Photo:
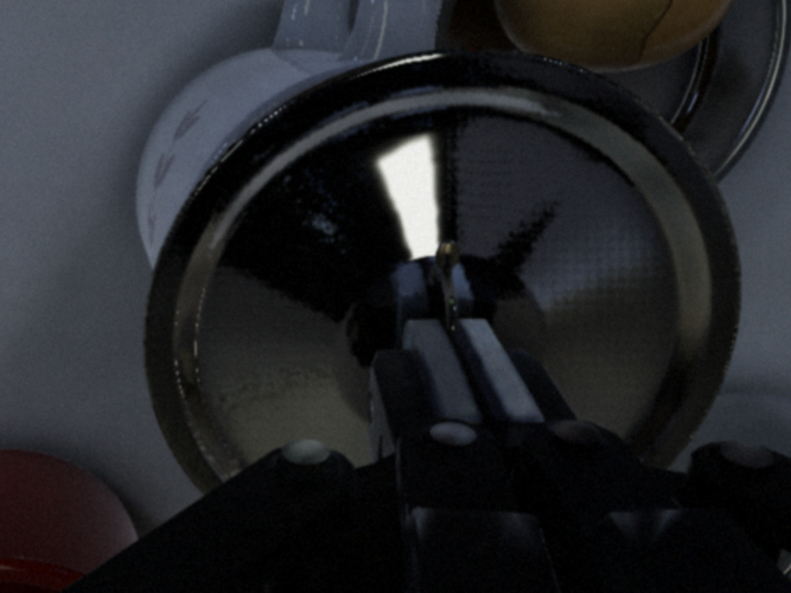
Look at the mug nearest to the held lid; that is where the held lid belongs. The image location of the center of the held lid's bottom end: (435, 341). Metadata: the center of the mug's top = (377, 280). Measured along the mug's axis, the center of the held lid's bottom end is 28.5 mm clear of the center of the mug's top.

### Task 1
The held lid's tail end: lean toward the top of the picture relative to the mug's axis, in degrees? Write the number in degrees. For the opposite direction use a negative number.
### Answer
-10

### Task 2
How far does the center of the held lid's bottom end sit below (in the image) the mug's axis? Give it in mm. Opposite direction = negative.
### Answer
3.8

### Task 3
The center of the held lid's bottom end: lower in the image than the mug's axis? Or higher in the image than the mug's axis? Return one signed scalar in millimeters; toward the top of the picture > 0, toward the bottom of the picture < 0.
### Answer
-3.8

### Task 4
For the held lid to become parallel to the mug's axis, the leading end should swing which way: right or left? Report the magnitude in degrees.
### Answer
9° left

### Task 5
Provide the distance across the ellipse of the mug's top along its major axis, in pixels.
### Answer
420

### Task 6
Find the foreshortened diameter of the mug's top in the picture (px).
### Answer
385

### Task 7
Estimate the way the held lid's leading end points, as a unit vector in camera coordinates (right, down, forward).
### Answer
[0.01, -0.50, 0.87]

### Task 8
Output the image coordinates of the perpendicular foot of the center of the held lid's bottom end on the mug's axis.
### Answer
(426, 321)

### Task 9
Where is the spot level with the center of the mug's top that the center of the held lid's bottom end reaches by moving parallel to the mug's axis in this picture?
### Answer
(385, 298)
